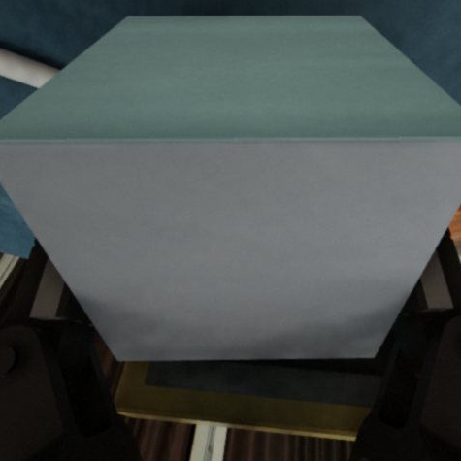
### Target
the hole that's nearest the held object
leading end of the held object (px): [247, 256]
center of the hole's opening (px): [296, 259]
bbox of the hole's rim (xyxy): [177, 179, 418, 379]
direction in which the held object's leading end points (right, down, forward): [0.00, 0.77, 0.64]
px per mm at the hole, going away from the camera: 2.4
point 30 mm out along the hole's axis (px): [306, 215]
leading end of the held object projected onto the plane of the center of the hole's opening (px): [247, 268]
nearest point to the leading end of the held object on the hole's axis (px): [299, 246]
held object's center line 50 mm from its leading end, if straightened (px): [244, 156]
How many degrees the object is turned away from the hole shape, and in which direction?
5° counterclockwise
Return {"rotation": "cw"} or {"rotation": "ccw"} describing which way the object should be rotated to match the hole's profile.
{"rotation": "cw"}
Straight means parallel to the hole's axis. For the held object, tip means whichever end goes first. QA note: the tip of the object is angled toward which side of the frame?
Right
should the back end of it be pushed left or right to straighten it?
right
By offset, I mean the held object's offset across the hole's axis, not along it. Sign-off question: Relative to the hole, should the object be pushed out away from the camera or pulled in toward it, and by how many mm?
Out away from the camera, 6.4 mm
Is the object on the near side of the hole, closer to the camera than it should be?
Yes
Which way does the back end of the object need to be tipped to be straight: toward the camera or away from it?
The back end needs to be tipped toward the camera.
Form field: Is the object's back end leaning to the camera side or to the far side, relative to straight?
The back end leans 10° to the far side.
